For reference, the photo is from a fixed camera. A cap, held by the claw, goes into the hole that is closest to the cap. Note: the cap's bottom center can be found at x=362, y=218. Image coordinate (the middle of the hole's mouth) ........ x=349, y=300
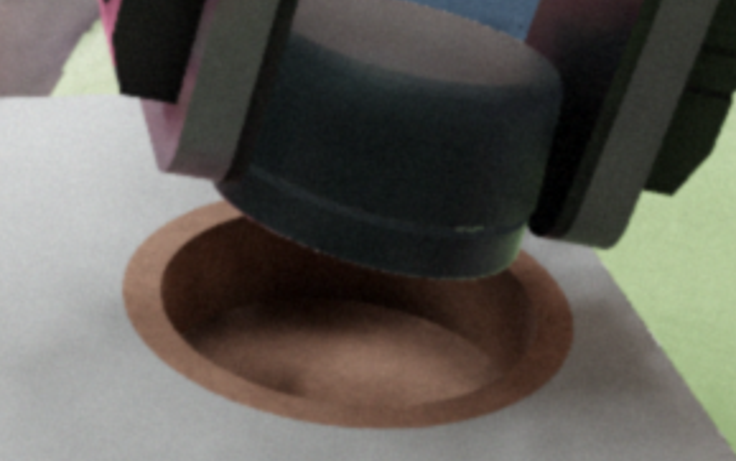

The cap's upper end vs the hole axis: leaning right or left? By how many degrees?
right, 7.2°
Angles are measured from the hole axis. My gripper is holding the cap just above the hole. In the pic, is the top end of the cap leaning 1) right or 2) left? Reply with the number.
1
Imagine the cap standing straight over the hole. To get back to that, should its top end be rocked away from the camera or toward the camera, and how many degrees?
Toward the camera, 11.1 degrees.
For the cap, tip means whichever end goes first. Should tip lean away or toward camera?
away
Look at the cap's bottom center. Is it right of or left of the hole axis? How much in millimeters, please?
0 mm
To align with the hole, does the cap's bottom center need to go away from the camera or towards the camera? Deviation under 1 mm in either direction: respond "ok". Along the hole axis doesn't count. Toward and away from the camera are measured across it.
ok
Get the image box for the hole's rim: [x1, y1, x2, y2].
[160, 207, 535, 405]
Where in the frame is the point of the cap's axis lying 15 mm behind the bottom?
x=402, y=64
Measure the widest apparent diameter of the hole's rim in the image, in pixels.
377 px
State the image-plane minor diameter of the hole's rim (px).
195 px
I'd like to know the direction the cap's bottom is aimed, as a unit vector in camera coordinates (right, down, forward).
[-0.24, 0.92, 0.32]
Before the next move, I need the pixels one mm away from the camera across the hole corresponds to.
5.6
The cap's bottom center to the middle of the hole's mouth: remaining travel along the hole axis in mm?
9 mm
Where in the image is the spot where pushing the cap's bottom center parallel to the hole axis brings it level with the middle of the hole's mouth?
x=352, y=297
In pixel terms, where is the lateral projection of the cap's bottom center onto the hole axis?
x=359, y=220
